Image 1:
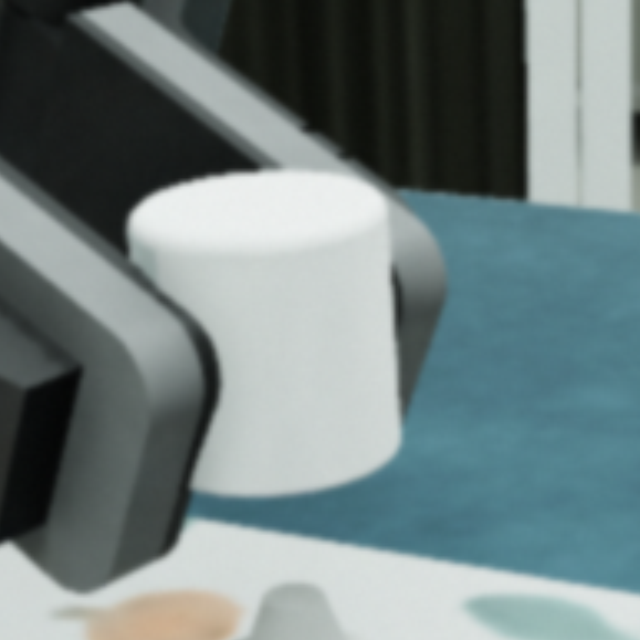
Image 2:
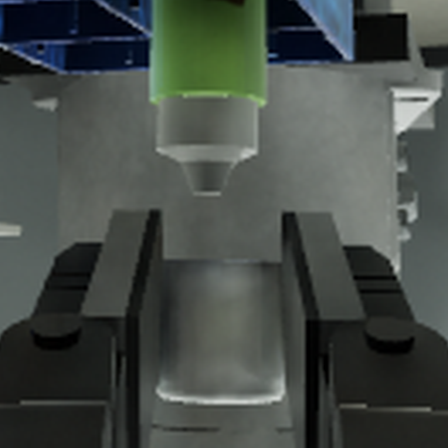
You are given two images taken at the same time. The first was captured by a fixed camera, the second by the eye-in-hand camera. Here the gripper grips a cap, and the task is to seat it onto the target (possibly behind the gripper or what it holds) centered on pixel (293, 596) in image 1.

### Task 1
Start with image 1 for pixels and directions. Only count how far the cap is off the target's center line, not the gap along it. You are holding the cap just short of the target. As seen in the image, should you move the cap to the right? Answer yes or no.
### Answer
Yes
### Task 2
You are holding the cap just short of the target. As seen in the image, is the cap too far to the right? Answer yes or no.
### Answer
No
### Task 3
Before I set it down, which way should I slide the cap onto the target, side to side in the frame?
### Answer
Right
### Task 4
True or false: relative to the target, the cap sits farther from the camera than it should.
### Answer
True
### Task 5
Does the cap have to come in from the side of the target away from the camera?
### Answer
Yes
